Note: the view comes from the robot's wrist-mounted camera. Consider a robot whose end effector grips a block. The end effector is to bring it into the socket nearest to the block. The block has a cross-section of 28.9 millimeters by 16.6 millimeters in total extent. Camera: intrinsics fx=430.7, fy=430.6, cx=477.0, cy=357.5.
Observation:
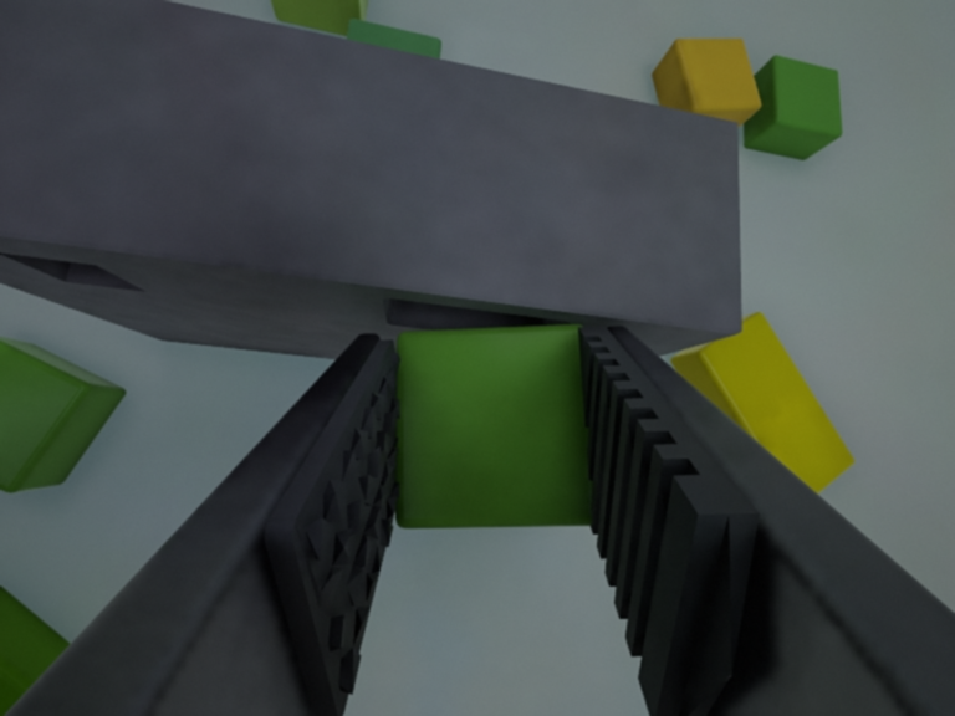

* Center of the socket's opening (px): (472, 323)
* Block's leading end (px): (491, 338)
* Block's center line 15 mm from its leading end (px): (494, 428)
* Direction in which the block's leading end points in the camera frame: [-0.03, -0.98, 0.18]
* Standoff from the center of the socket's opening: 2.5 mm
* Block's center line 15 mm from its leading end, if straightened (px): (484, 428)
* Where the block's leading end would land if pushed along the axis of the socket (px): (492, 324)

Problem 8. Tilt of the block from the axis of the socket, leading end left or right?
Left

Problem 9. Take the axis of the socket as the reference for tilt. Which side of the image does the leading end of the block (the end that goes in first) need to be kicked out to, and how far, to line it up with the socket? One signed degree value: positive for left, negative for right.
-6°

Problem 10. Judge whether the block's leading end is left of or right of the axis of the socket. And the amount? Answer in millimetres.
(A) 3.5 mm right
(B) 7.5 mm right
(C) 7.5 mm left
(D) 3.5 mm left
A

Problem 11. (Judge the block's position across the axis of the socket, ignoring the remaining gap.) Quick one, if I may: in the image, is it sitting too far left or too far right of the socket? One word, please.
right

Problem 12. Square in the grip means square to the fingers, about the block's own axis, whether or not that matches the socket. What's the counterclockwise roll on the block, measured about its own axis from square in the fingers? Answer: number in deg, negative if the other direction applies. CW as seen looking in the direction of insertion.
2

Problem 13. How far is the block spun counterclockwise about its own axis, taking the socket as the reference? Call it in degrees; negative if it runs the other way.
13

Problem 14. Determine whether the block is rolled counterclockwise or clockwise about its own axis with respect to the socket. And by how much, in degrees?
13° counterclockwise
